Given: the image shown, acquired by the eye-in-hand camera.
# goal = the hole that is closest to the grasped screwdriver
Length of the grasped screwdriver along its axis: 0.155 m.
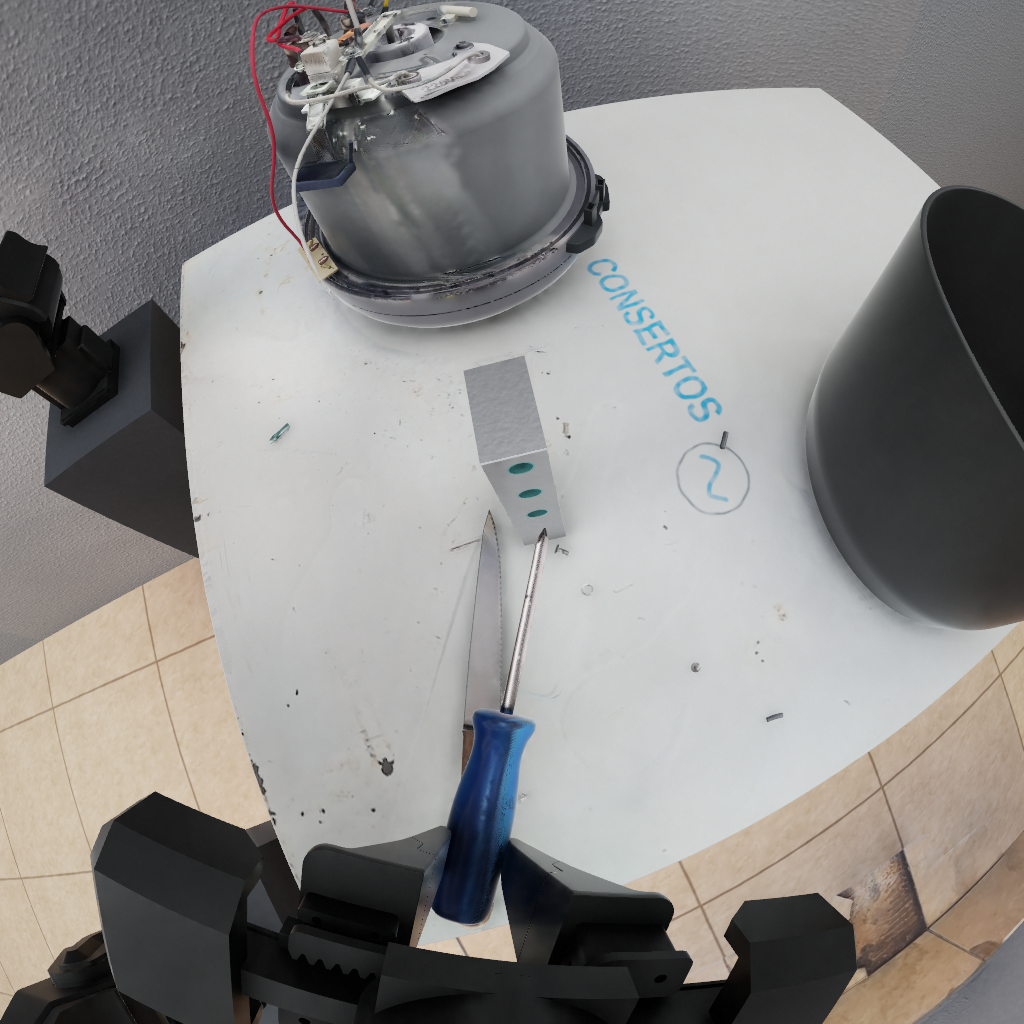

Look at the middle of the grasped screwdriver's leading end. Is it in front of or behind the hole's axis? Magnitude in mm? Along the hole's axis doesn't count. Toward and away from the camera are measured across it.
0 mm
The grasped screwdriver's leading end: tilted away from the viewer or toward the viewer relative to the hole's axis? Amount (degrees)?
1° toward
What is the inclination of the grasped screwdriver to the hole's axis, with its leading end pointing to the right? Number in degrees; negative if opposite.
+23
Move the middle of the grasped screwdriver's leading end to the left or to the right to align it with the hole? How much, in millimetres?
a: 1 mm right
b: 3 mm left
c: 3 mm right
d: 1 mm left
b
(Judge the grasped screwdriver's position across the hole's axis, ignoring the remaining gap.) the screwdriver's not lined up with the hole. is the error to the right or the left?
to the right
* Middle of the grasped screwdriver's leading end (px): [545, 528]
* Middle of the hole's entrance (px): [530, 493]
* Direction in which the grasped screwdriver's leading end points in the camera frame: [0.21, -0.94, 0.27]
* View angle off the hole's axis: 69°
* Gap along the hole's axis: 15 mm
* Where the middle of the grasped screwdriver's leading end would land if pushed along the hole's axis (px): [537, 492]
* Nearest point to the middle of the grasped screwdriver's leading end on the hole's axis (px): [537, 529]
